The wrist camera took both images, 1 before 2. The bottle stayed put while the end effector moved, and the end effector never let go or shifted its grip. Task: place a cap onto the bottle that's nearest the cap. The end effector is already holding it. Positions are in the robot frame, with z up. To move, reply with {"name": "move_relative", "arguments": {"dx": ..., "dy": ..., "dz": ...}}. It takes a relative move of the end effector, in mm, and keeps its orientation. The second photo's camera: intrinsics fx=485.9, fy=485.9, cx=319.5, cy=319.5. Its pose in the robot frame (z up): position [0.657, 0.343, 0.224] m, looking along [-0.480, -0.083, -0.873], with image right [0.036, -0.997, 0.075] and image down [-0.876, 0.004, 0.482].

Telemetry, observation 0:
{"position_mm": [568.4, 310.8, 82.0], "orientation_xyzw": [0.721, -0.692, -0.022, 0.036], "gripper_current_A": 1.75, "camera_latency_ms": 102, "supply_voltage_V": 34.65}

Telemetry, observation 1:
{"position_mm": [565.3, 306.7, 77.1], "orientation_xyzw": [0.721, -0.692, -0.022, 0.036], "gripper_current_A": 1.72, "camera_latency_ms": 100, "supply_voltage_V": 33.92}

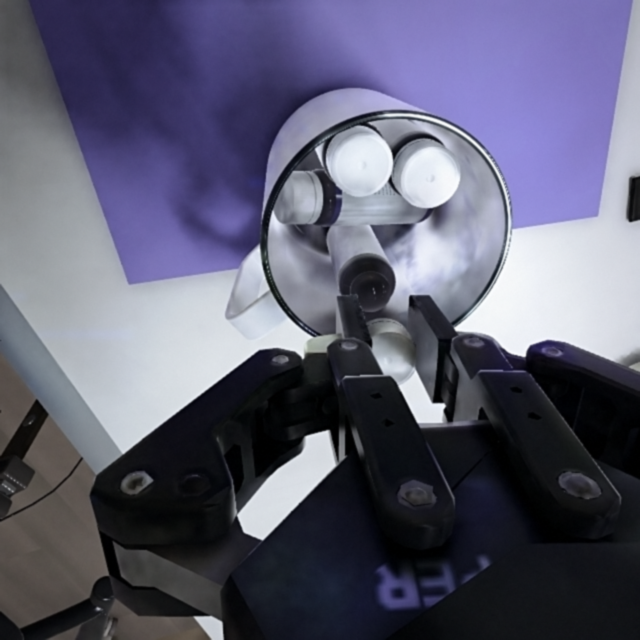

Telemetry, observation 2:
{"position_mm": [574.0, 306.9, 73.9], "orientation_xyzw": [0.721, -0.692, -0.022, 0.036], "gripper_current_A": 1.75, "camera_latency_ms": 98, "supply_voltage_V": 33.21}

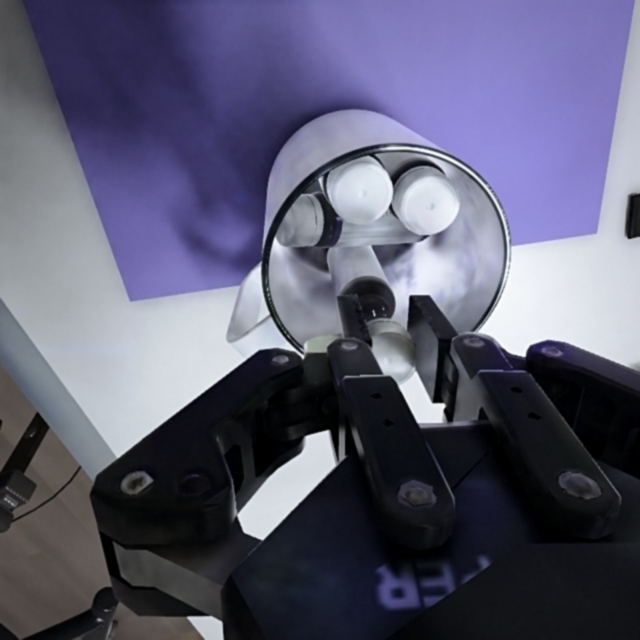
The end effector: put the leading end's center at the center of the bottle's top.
{"name": "move_relative", "arguments": {"dx": -0.3, "dy": -0.3, "dz": -22.2}}
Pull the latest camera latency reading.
98 ms
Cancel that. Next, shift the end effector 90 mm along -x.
{"name": "move_relative", "arguments": {"dx": -90.0, "dy": 0.0, "dz": 0.0}}
